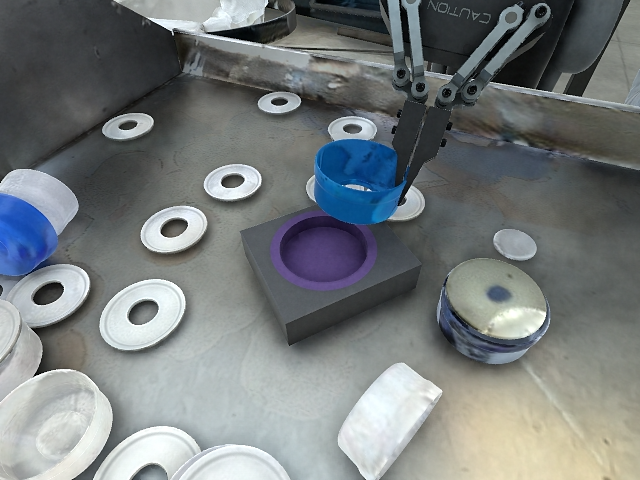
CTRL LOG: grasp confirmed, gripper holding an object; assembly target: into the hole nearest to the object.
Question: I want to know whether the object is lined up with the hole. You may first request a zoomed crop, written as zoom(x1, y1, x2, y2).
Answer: zoom(230, 80, 490, 340)
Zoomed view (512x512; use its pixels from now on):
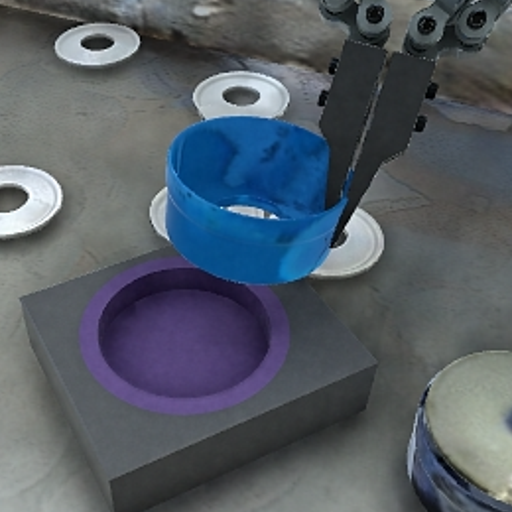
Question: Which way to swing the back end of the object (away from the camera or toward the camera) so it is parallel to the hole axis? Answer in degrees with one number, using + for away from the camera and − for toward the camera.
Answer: -4
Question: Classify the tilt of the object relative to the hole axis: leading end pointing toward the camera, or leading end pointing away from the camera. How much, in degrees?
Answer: 4 deg toward
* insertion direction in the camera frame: [0.02, 0.68, 0.74]
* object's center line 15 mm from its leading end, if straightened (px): (249, 199)
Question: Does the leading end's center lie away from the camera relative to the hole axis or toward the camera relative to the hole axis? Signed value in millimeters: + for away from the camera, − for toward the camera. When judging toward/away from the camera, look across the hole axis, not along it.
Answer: 20
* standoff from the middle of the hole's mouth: 26 mm
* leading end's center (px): (247, 233)
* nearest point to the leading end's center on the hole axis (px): (183, 273)
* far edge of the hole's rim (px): (187, 267)
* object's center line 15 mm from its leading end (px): (254, 197)
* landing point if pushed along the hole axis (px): (243, 288)
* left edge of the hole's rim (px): (97, 325)
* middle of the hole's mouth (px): (184, 328)
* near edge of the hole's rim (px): (180, 398)
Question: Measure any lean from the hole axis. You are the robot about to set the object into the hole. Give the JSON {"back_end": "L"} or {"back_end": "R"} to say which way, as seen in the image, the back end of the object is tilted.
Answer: {"back_end": "R"}
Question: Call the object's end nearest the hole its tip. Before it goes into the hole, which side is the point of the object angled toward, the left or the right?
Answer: It's angled toward the left.
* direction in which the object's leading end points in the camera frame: [-0.09, 0.72, 0.69]
